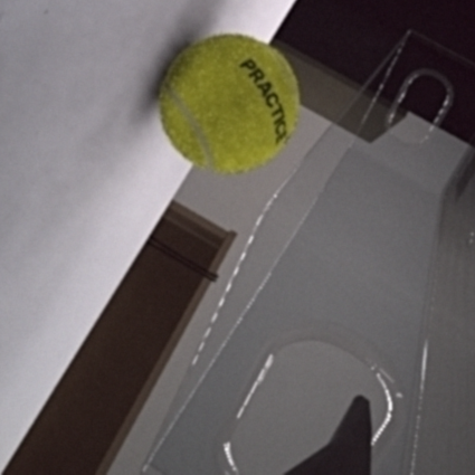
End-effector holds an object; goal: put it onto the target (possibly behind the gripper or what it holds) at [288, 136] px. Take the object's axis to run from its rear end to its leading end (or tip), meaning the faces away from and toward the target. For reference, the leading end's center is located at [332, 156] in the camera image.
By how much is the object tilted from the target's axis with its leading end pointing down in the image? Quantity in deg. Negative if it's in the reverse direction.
-1
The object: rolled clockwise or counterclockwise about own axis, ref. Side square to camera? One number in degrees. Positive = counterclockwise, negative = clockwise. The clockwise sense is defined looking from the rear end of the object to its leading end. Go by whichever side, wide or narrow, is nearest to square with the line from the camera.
27
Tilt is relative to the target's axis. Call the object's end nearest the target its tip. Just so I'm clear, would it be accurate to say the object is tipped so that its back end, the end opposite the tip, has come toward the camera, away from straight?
Yes
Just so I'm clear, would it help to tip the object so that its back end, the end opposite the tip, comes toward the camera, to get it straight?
No
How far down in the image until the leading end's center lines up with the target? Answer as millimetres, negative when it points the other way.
1.5
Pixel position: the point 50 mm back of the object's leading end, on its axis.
[429, 212]
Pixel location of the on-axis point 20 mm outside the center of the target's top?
[325, 156]
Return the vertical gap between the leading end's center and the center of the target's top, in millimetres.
22.7 mm
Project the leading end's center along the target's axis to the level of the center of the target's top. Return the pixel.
[290, 133]
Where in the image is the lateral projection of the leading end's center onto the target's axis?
[330, 159]
